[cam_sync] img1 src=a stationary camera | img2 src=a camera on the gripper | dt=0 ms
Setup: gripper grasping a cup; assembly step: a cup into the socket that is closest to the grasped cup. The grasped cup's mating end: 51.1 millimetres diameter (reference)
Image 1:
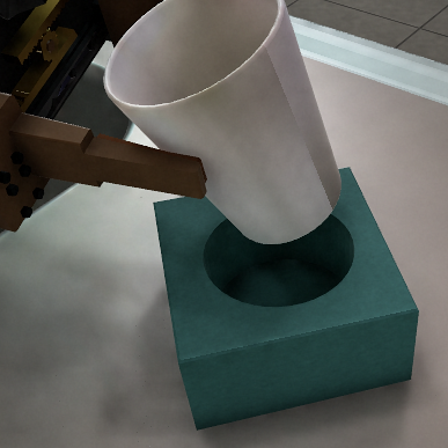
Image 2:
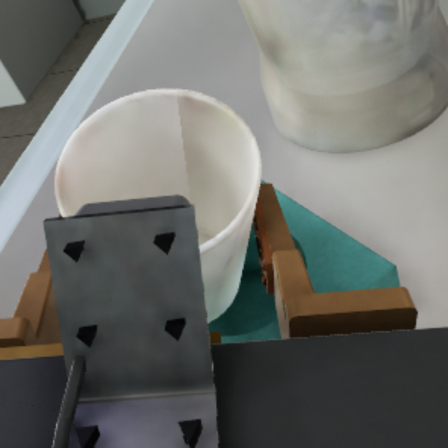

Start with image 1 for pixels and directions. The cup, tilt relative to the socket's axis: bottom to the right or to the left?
right

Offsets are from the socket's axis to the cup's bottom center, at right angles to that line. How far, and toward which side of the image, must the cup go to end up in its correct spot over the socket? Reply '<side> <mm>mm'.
left 5.0mm

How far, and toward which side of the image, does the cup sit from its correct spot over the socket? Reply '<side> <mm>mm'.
right 5.0mm

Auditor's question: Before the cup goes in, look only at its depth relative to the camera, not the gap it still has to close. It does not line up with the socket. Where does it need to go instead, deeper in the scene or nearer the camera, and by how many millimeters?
Nearer the camera, 17.9 mm

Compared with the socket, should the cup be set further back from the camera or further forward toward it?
Further forward
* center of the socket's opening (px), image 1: x=278, y=250
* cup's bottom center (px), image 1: x=288, y=199
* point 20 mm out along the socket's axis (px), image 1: x=275, y=209
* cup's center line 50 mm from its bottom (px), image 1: x=229, y=101
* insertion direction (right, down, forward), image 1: [0.02, 0.69, 0.72]
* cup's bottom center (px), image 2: x=184, y=274
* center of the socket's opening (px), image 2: x=235, y=274
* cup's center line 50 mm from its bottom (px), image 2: x=167, y=211
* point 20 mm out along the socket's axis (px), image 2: x=220, y=241
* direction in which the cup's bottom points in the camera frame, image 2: [0.14, 0.57, 0.81]
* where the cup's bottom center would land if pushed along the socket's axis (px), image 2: x=192, y=289
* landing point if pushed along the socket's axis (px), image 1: x=289, y=217
